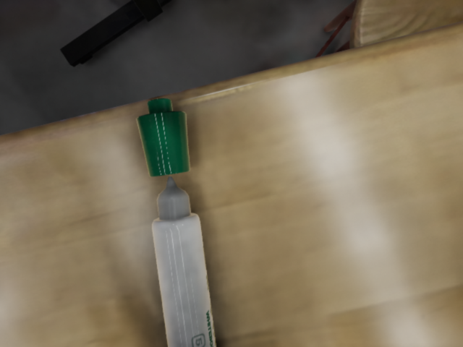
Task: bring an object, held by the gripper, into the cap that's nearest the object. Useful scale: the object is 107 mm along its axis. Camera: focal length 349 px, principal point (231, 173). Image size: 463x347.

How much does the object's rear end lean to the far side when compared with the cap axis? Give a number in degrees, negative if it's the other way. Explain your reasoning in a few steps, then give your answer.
Leading end at (170, 176)
50 mm back along its center line: (187, 309)
If it were straight, that would be at (189, 308)
The difference has a component of 0.6 px to the near side
At about 1.1 px/mm, that's 0.6 / 1.1 = 0.5 mm
Its rear end leans asin(0.5 / 50) = 1° that way, so its leading end points to the far side
So: -1

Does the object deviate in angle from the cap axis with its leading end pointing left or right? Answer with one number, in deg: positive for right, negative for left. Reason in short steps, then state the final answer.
Leading end at (170, 176)
50 mm back along its center line: (187, 309)
If it were straight, that would be at (189, 308)
The difference has a component of 2.4 px left
At about 2.72 px/mm, that's 2.4 / 2.72 = 0.9 mm
Its rear end leans asin(0.9 / 50) = 1° that way, so its leading end points right
So: 1

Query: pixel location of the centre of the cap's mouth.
(170, 173)

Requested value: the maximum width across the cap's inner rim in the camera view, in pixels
37 px

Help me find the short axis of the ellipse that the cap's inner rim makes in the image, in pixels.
1 px

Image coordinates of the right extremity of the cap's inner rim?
(188, 171)

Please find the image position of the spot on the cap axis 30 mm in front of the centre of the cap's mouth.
(181, 252)

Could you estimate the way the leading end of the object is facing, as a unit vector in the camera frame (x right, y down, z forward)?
[-0.12, -0.99, -0.04]

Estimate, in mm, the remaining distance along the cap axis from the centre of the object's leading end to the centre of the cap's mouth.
0.9 mm

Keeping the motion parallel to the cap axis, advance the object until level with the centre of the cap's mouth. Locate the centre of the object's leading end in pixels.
(169, 174)
